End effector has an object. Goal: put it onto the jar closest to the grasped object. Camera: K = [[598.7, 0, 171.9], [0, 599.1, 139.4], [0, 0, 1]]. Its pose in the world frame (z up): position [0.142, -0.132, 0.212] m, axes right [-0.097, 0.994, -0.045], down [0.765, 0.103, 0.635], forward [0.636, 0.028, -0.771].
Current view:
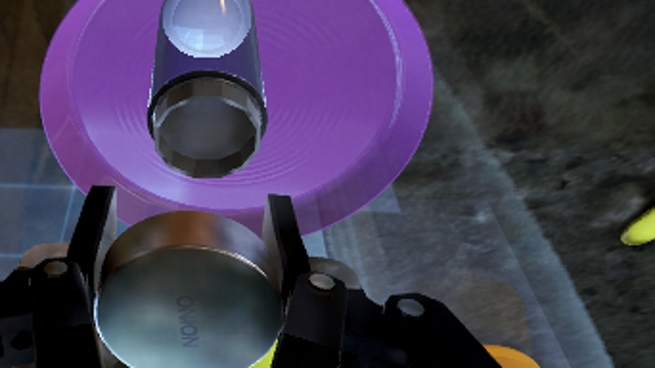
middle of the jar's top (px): (206, 139)
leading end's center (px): (188, 282)
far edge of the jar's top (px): (205, 179)
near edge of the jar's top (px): (207, 95)
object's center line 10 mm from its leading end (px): (188, 312)
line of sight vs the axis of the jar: 39°
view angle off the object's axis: 42°
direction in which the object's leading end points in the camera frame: [0.04, -0.48, 0.88]
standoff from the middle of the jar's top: 0.0686 m
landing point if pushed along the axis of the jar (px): (193, 114)
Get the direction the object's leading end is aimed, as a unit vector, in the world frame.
[0.18, 0.01, -0.98]
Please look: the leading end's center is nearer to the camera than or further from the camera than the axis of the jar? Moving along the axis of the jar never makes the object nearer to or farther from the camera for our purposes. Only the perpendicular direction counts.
nearer
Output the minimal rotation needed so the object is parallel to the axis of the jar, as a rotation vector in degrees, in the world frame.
[-1, 11, 0]
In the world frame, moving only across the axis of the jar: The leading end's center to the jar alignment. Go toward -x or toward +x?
+x
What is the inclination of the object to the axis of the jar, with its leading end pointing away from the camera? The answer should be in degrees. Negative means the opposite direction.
11
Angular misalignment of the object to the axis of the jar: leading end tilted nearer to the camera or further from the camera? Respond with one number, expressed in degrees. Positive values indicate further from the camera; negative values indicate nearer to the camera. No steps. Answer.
11
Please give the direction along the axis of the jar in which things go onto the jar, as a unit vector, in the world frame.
[0.00, 0.00, -1.00]
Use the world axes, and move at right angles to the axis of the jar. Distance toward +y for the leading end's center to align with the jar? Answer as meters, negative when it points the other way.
0.0059
